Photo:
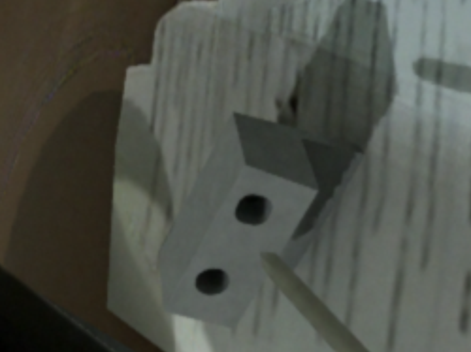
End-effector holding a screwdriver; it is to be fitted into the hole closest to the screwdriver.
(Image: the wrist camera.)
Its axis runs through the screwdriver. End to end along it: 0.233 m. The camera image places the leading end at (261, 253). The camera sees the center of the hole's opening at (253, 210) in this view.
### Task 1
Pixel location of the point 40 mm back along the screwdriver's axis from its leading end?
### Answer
(327, 324)

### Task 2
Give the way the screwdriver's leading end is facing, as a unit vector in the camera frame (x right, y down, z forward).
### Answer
[-0.50, -0.39, 0.77]

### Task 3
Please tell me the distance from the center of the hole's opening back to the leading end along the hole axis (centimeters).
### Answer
2.87 cm

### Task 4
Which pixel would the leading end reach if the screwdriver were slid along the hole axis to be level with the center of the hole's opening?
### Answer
(247, 195)

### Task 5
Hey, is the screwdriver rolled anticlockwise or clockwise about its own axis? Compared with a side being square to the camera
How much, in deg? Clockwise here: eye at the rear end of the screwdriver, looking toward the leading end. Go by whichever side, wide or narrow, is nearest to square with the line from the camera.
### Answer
Unclear from this view: probably between 48° clockwise and 16° clockwise. A closer look or another angle would help.

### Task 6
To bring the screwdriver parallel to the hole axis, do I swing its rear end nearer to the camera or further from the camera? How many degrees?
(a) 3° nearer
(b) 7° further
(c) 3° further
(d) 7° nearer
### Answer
b

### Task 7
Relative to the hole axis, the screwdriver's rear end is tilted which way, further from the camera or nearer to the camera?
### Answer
Nearer

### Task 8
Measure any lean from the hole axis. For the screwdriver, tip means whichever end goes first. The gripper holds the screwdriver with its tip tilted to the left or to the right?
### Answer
The tip is tilted to the left.

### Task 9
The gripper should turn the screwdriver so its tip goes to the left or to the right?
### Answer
So the tip goes to the right.

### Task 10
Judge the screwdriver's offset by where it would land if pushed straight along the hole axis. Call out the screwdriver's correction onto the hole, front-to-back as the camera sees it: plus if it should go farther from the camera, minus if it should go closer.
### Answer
+5.7 mm

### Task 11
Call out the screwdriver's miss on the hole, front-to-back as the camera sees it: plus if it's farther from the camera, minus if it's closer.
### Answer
-5.7 mm
